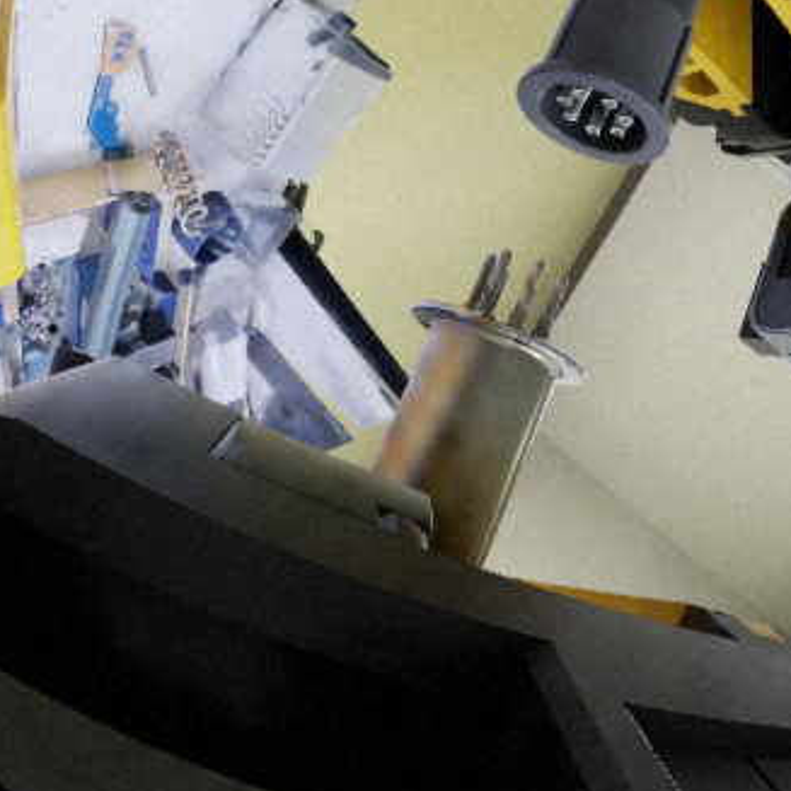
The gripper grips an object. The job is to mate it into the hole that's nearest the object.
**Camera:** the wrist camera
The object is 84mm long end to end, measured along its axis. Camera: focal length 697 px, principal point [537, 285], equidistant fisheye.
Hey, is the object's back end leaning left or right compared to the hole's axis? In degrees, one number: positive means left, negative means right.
0
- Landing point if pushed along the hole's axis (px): [598, 104]
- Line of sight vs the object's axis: 73°
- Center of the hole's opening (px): [591, 121]
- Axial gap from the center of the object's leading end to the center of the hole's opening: 32 mm
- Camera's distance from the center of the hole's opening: 12.9 cm
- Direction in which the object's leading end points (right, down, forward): [0.36, -0.89, 0.28]
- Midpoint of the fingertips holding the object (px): [387, 588]
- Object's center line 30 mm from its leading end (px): [456, 446]

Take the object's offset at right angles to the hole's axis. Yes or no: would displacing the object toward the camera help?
No

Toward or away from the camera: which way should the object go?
Away from the camera
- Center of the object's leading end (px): [529, 269]
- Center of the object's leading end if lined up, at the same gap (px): [524, 278]
